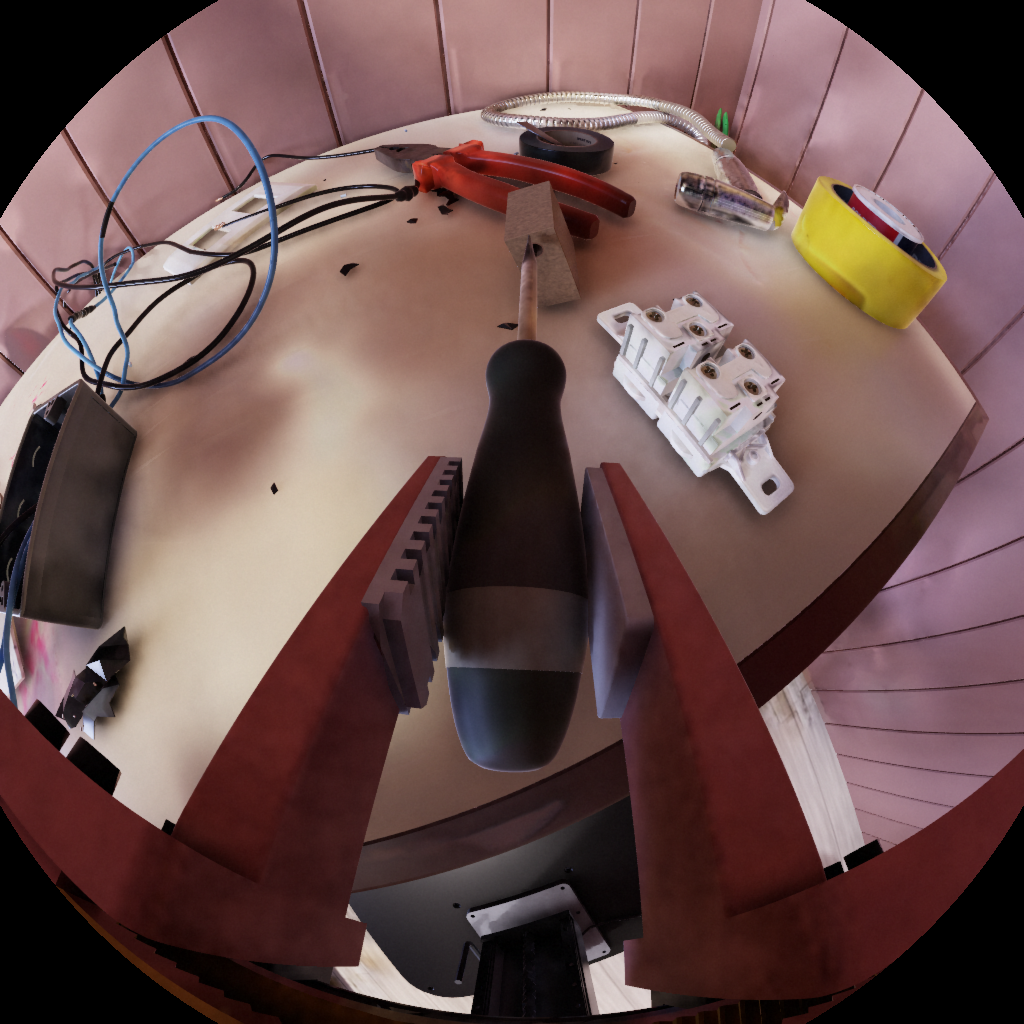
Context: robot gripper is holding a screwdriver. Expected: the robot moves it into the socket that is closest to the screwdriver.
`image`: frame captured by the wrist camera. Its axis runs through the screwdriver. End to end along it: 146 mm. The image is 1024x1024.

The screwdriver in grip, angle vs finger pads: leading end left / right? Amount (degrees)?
0°
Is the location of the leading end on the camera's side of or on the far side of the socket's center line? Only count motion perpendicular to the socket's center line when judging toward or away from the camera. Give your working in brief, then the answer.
Leading end at (530, 239), socket at (534, 250)
Gap along the axis ≈ 2.9 mm
Pushed straight in, it lands at (530, 235)
Its miss has a component of 15.1 px towards the camera
Scale that way ≈ 2.24 px/mm
Offset = 15.1 / 2.24 = 6.7 mm
=> camera's side
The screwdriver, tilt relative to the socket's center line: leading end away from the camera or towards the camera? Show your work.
If it were straight, the screwdriver would be seen about 32° from end-on
It's seen about 27° from end-on
Its back end leans 32 - 27 = 5° towards the camera, so its leading end points away from the camera
=> away
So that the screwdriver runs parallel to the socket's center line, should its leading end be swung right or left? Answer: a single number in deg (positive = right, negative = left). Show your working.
Leading end at (530, 239)
50 mm back along its center line: (527, 325)
If it were straight, that would be at (530, 338)
The difference has a component of 2.9 px left
At about 3.87 px/mm, that's 2.9 / 3.87 = 0.7 mm
Its back end leans asin(0.7 / 50) = 1° that way, so its leading end points right
=> -1
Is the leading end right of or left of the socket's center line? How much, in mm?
1.4 mm left
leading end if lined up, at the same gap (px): (534, 254)
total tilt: 5°
